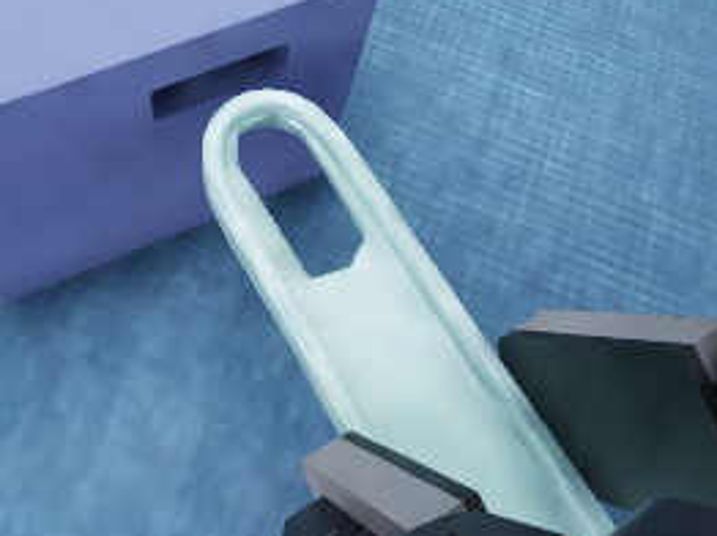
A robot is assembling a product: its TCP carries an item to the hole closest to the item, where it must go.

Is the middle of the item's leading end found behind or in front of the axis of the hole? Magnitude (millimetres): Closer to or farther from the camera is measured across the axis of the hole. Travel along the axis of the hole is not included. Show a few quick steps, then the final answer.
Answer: Leading end at [236, 106], hole at [221, 81]
Gap along the axis ≈ 4.6 mm
Pushed straight in, it lands at [223, 81]
Its miss has a component of 0.4 px away from the viewer
Scale that way ≈ 3.09 px/mm
Offset = 0.4 / 3.09 = 0.1 mm
So: 0.1 mm behind
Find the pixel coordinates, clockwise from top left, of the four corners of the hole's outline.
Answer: [150, 91], [291, 41], [285, 73], [152, 122]
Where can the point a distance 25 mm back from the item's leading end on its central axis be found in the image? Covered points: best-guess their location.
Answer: [327, 247]
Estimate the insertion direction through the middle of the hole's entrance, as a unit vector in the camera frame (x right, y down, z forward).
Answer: [-0.45, -0.81, 0.39]
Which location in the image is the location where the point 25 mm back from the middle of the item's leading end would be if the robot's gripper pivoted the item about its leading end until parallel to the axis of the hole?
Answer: [313, 253]
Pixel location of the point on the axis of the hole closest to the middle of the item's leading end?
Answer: [234, 106]
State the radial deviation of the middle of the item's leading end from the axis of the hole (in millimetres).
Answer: 0.3
